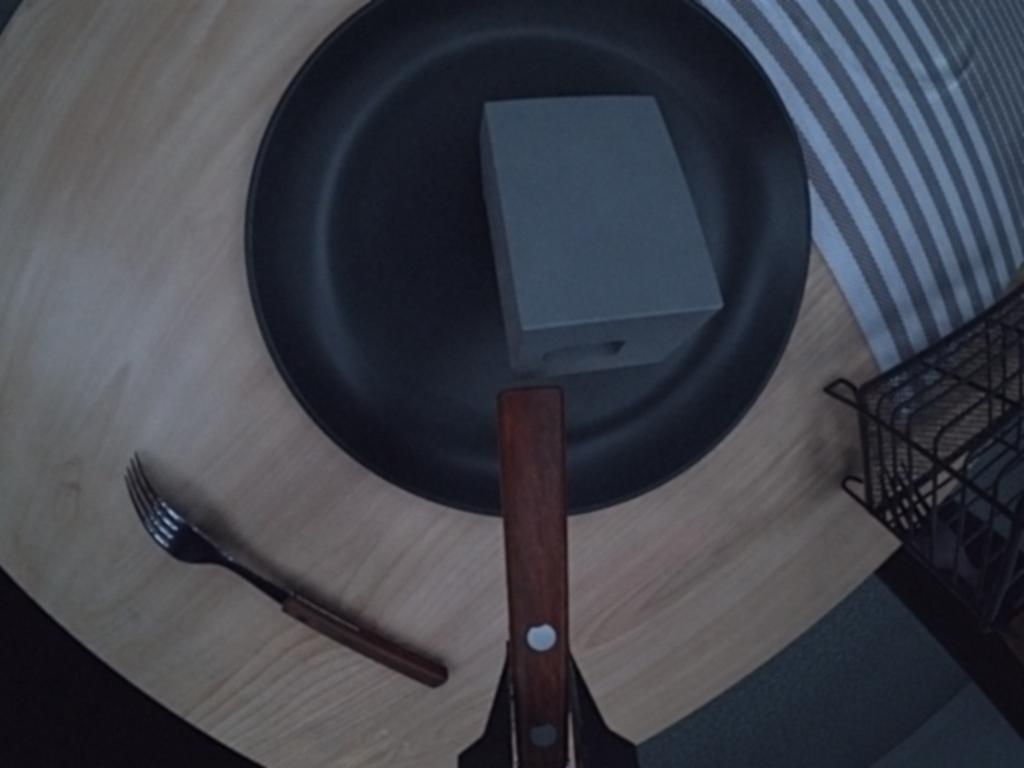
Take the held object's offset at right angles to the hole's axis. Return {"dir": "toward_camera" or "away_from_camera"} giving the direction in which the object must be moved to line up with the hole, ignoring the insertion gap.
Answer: {"dir": "toward_camera"}

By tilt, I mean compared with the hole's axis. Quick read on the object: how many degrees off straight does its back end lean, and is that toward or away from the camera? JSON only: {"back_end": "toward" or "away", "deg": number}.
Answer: {"back_end": "toward", "deg": 2}

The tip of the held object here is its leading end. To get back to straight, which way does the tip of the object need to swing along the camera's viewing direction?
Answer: Toward the camera

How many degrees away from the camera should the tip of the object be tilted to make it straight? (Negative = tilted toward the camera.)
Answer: -2°

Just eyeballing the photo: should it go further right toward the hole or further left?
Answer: It should go further right.

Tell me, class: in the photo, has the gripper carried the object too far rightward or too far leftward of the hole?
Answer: It has carried it too far leftward.

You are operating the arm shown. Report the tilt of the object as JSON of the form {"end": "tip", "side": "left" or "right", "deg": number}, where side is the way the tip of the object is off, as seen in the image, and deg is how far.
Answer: {"end": "tip", "side": "right", "deg": 6}
